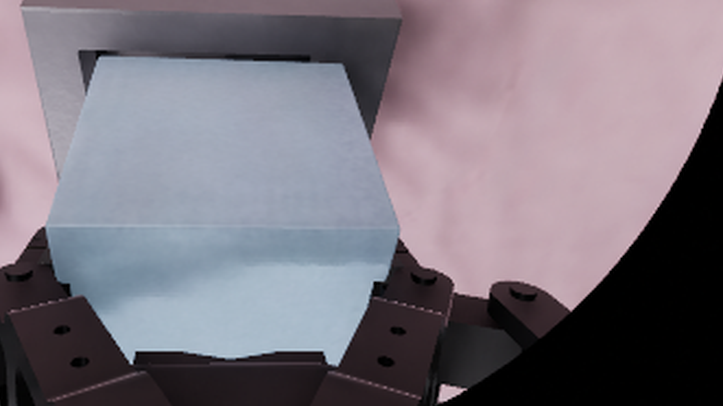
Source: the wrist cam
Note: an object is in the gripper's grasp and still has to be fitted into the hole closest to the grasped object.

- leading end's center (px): x=218, y=156
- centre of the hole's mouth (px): x=202, y=142
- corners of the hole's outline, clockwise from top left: x=77, y=49, x=325, y=56, x=298, y=213, x=102, y=212
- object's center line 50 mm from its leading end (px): x=220, y=277
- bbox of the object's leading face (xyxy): [99, 54, 343, 237]
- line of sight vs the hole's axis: 45°
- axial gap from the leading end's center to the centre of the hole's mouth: 6.3 mm
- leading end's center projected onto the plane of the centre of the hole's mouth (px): x=218, y=142
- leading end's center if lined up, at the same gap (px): x=202, y=156
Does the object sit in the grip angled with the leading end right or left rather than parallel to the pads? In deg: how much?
0°
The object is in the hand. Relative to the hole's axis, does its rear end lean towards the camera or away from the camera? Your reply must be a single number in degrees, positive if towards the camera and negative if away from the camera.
8
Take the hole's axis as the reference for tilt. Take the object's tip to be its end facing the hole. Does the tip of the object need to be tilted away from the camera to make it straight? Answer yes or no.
no
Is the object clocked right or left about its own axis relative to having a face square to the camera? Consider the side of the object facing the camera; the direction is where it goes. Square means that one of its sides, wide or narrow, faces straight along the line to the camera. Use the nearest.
right
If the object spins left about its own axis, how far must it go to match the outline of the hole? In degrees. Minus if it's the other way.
1
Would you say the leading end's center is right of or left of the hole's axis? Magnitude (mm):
right, 5.2 mm
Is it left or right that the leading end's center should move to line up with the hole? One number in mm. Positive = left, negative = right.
5.2
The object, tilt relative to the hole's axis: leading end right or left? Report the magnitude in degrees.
0°
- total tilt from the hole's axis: 8°
